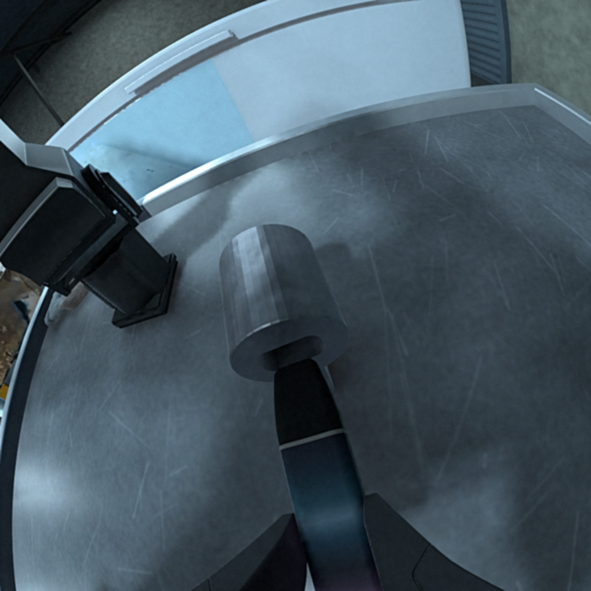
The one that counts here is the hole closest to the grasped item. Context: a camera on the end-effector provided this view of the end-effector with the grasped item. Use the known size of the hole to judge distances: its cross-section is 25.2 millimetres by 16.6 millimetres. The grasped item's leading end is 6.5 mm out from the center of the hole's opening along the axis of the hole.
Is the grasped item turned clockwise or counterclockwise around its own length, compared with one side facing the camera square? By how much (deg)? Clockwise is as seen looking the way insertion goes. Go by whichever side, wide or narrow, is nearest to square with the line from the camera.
Counterclockwise, 14 deg
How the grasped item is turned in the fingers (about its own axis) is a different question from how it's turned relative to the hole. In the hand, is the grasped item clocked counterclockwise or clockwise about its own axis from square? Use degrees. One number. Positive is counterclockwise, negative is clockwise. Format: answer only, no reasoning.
1
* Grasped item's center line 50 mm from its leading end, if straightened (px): (335, 509)
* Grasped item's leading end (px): (294, 365)
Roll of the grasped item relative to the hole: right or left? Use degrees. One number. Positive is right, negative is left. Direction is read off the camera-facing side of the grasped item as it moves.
0
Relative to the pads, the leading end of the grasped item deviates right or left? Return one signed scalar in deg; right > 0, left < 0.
0
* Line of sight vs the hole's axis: 62 deg
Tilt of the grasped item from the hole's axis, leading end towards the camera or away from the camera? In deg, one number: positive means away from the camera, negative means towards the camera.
-2
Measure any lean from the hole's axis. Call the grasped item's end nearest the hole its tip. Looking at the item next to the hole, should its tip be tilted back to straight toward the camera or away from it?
Its tip should be tilted back away from the camera.
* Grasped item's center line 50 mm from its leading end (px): (331, 509)
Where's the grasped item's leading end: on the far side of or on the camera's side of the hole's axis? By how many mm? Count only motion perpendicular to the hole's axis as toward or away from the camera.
Camera's side, 3.6 mm
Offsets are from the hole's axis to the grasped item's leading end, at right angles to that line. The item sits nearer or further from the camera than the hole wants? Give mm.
Nearer, 3.6 mm.
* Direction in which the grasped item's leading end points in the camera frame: [-0.22, -0.77, 0.60]
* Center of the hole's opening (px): (291, 354)
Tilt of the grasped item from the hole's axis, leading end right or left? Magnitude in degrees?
Right, 1 deg
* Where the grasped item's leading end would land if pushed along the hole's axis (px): (290, 350)
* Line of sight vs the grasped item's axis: 66 deg
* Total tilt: 2 deg
